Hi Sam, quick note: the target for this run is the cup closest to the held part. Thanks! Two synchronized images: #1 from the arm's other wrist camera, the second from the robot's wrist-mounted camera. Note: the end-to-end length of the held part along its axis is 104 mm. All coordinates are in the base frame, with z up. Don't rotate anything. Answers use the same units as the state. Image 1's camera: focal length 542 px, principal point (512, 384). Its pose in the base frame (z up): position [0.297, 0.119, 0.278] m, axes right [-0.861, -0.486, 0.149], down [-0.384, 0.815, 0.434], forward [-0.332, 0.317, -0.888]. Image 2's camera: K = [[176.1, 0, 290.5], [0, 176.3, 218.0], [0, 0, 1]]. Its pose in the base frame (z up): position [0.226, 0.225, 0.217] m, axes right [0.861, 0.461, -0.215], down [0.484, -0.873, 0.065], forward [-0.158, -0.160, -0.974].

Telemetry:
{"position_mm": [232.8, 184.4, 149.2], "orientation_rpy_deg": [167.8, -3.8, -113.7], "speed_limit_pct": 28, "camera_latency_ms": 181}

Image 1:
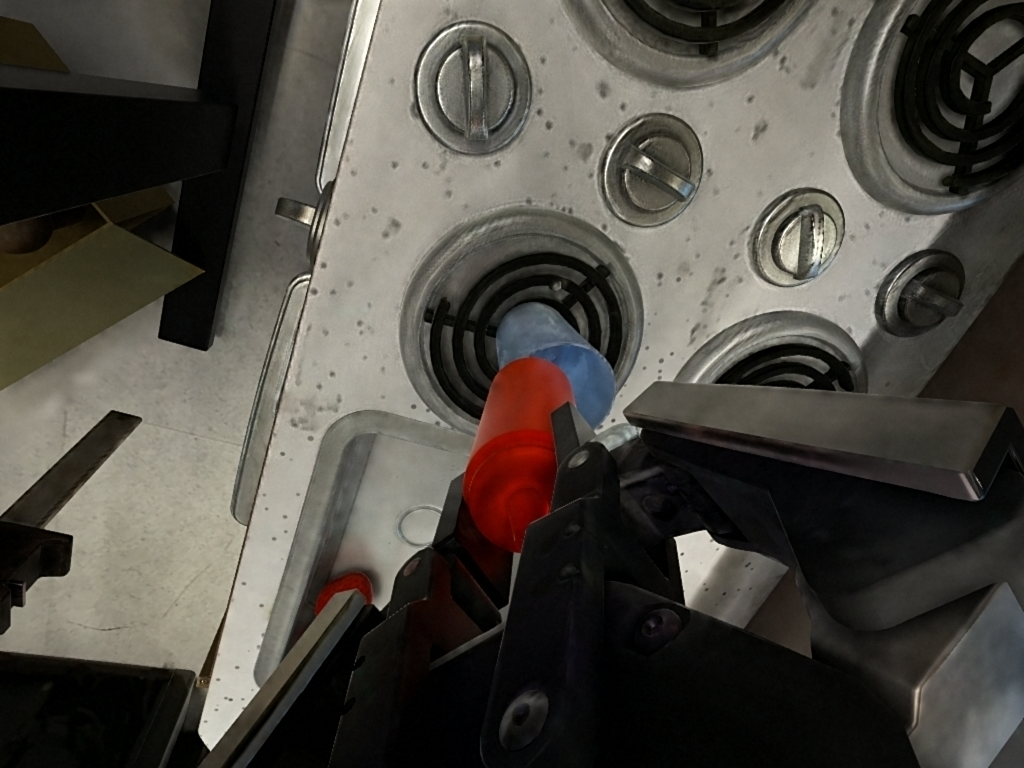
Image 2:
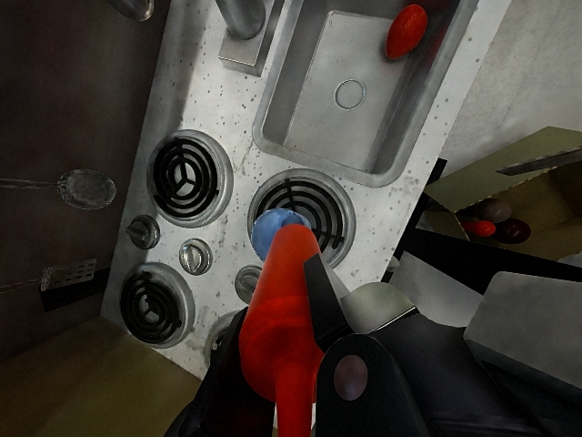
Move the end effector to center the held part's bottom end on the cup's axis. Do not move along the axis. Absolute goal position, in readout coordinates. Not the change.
[219.2, 180.9, 149.2]
